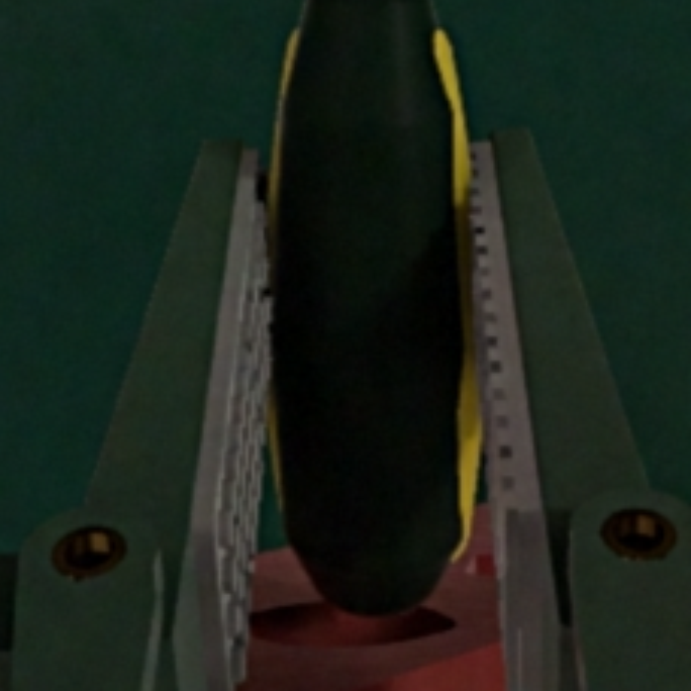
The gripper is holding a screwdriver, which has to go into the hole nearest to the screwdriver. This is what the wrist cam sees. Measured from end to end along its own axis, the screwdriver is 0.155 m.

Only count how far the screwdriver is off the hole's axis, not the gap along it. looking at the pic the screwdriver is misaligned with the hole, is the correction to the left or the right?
to the left

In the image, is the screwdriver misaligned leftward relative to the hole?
No

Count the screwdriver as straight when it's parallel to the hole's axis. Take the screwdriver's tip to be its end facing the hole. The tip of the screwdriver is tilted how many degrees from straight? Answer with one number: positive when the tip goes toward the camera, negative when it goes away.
-18°

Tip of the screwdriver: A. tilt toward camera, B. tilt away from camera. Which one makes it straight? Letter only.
A
